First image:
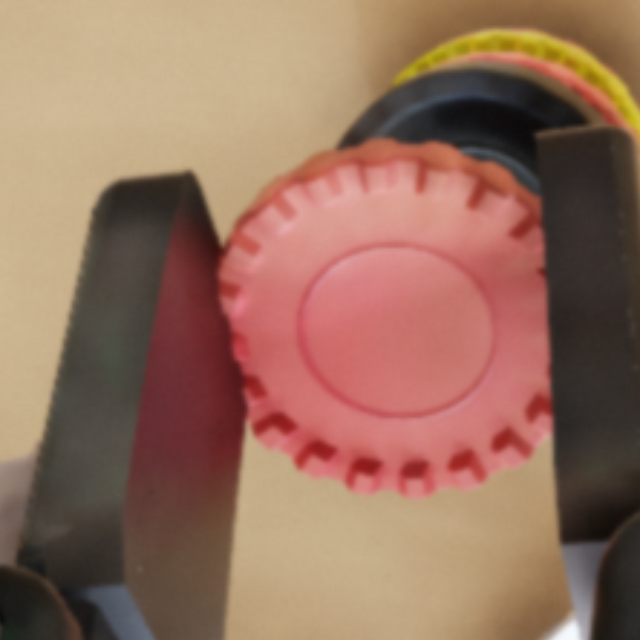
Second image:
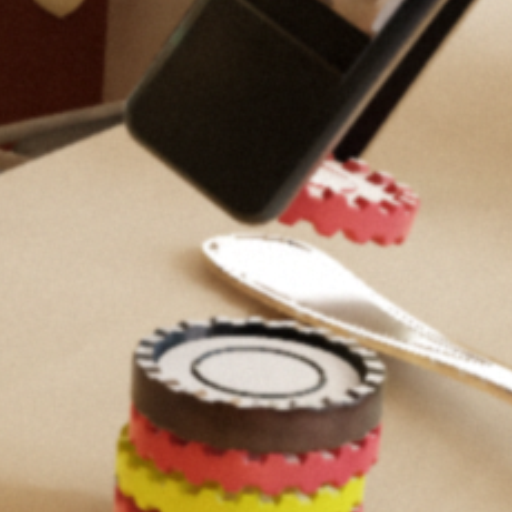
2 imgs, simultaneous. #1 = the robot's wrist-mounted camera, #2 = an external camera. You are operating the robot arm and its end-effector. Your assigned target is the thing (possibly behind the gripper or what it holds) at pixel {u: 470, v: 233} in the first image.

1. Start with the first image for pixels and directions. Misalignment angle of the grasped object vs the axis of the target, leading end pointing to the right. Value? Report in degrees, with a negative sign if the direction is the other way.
-11

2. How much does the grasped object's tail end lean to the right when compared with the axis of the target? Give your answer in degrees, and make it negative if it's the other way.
11

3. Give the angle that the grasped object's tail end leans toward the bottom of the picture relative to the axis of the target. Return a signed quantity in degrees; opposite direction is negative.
11

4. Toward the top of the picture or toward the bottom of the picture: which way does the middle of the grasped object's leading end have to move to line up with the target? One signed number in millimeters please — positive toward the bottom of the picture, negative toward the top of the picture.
-2

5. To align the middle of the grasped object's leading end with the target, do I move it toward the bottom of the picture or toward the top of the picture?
up

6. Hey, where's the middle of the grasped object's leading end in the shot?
(401, 311)

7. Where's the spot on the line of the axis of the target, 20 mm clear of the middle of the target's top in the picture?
(419, 289)

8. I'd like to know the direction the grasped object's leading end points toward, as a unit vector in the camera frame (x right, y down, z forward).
[0.06, -0.51, 0.86]

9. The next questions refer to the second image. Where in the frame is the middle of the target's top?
(259, 359)

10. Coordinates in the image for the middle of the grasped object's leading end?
(282, 197)

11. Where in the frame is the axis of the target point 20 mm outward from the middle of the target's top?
(272, 206)

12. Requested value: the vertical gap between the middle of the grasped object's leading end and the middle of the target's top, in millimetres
22

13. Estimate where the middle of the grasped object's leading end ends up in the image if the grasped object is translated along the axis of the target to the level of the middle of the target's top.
(267, 364)

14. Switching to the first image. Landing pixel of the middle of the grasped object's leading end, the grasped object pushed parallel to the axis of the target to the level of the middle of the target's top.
(460, 247)
